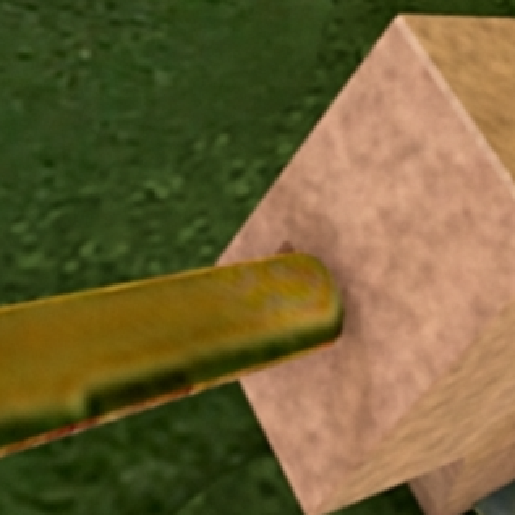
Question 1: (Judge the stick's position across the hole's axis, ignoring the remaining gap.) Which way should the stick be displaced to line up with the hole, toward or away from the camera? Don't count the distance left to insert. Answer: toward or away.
away
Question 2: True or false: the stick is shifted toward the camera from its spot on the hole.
True
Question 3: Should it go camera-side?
No.
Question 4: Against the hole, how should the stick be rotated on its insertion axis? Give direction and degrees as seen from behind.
Anticlockwise 17°
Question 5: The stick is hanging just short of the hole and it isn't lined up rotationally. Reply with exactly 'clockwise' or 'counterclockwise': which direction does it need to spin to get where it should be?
counterclockwise
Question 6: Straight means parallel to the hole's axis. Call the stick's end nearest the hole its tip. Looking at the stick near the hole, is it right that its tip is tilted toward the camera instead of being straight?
No
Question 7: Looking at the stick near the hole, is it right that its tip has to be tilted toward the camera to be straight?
Yes
